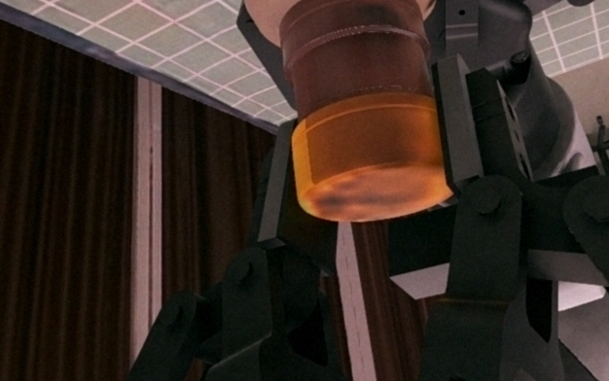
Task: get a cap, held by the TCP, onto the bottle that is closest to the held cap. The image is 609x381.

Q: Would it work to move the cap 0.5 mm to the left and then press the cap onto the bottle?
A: Not yet. Swing the cap's back end 4 deg further from the camera, pivoting on its leading end. Then make that move, and push it straight on.
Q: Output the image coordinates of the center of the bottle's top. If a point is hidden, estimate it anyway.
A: [368, 119]
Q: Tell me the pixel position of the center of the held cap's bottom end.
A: [372, 133]
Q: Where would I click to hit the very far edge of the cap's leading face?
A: [378, 162]
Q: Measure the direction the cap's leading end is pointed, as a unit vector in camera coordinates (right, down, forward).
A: [-0.14, -0.86, 0.49]
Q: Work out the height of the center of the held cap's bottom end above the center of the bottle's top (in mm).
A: 3.8 mm
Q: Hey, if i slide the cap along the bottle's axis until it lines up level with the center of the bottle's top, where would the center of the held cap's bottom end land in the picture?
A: [370, 118]
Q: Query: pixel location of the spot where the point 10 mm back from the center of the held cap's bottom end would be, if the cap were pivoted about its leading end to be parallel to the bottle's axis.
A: [380, 171]
